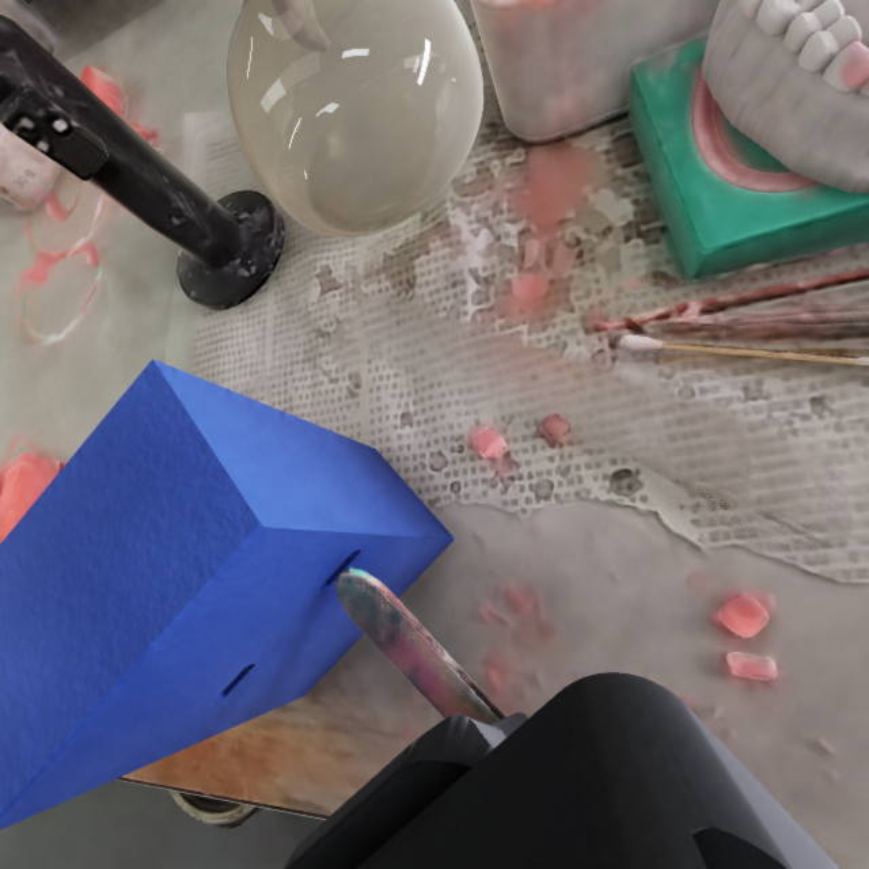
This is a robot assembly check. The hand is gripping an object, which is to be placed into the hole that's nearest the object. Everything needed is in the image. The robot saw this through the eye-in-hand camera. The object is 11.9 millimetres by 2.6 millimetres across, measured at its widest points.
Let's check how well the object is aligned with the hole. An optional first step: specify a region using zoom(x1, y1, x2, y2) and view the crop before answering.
zoom(240, 460, 490, 710)
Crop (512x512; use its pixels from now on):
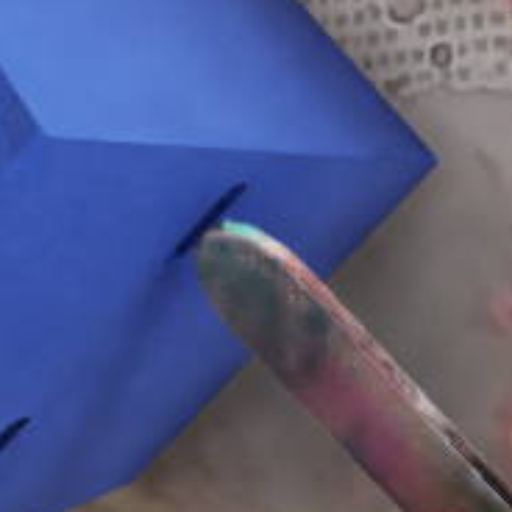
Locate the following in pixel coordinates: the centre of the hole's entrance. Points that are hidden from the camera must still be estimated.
(205, 223)
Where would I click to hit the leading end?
(205, 230)
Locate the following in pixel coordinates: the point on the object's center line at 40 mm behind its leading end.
(457, 503)
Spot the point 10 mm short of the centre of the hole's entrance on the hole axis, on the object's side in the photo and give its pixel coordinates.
(255, 294)
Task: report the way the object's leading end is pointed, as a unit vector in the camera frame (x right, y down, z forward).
[-0.69, -0.72, 0.06]
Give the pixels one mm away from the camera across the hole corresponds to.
3.1
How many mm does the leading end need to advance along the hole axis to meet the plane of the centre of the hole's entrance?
2 mm
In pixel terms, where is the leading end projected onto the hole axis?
(212, 234)
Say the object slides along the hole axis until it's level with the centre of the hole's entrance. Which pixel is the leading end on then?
(197, 219)
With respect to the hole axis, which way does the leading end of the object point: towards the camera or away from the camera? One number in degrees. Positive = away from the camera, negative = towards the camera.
-21
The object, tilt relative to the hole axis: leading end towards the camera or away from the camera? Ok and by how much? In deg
towards, 21°
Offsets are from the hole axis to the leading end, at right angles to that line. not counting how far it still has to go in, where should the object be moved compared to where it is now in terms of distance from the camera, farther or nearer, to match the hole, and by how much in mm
farther, 3 mm
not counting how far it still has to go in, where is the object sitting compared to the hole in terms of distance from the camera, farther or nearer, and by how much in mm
nearer, 3 mm
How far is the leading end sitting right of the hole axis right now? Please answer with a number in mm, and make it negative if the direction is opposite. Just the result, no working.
0
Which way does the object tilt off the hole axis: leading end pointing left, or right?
left
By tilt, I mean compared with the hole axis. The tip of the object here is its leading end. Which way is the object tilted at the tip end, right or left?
Left
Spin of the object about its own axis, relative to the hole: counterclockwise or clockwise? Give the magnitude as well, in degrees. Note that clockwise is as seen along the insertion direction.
counterclockwise, 14°
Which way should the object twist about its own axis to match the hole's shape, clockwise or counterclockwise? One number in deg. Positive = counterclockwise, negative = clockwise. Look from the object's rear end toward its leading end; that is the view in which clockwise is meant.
-14
